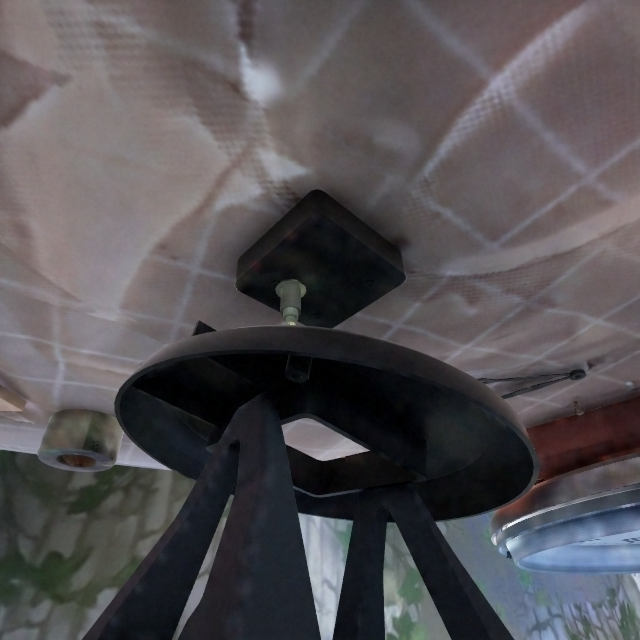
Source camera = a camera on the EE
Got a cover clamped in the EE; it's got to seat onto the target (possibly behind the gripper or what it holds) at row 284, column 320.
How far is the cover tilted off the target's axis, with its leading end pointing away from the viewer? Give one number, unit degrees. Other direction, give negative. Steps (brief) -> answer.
Leading end at (318, 423)
10 mm back along its center line: (313, 451)
If it were straight, that would be at (318, 452)
The difference has a component of 0.2 px toward the viewer
At about 1.11 px/mm, that's 0.2 / 1.11 = 0.2 mm
Its tail end leans asin(0.2 / 10) = 1° that way, so its leading end points away from the viewer
=> 1

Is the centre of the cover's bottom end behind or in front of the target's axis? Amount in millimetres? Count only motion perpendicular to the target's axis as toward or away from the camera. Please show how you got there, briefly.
Leading end at (318, 423), target at (320, 284)
Gap along the axis ≈ 42.7 mm
Pushed straight on, it lands at (314, 322)
Its miss has a component of 37.0 px away from the viewer
Scale that way ≈ 1.67 px/mm
Offset = 37.0 / 1.67 = 22.2 mm
=> Behind, 22.2 mm

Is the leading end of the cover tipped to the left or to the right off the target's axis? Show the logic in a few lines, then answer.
Leading end at (318, 423)
10 mm back along its center line: (313, 451)
If it were straight, that would be at (318, 452)
The difference has a component of 5.5 px to the left
At about 3.08 px/mm, that's 5.5 / 3.08 = 1.8 mm
Its tail end leans asin(1.8 / 10) = 10° that way, so its leading end points to the right
=> Right

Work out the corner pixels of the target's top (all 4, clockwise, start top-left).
(229, 289), (317, 211), (412, 280), (323, 337)

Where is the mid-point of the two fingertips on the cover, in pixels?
(323, 437)

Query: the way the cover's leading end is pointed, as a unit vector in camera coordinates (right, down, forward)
[0.15, -0.78, 0.61]

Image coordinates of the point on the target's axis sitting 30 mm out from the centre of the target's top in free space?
(323, 356)

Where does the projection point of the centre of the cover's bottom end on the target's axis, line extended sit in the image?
(325, 392)

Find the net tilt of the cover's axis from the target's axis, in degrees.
10 deg
